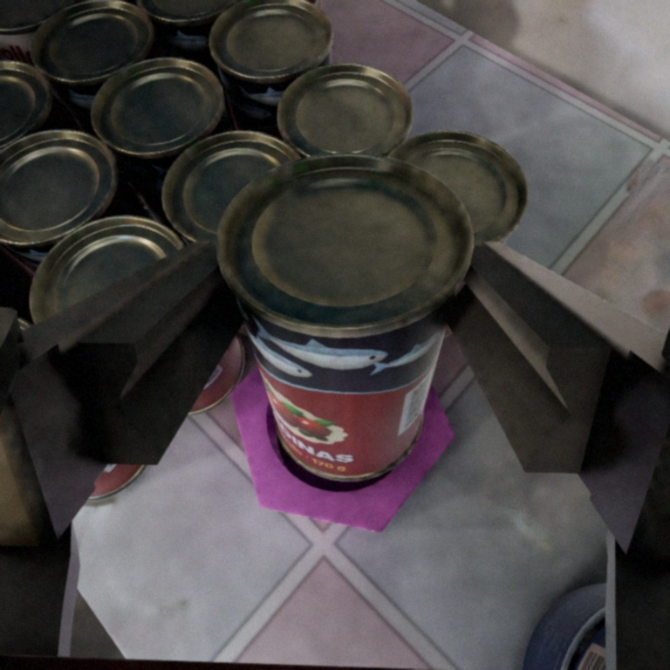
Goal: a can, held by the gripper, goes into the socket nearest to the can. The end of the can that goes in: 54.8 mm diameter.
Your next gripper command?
Swing the can's back end 12 degrees down in the image, pivoting on its bottom. Move the can 3.0 mm left. Then guide it straight in.
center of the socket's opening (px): [340, 414]
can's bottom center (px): [348, 408]
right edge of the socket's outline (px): [414, 413]
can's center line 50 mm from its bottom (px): [346, 329]
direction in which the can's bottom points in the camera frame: [0.03, 0.58, 0.82]
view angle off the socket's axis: 13 degrees
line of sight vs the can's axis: 26 degrees
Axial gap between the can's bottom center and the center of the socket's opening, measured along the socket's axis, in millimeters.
Unclear from nearly end-on: about 0 to 15 mm. A side view would help.
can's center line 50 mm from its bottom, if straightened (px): [350, 364]
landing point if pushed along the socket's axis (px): [347, 414]
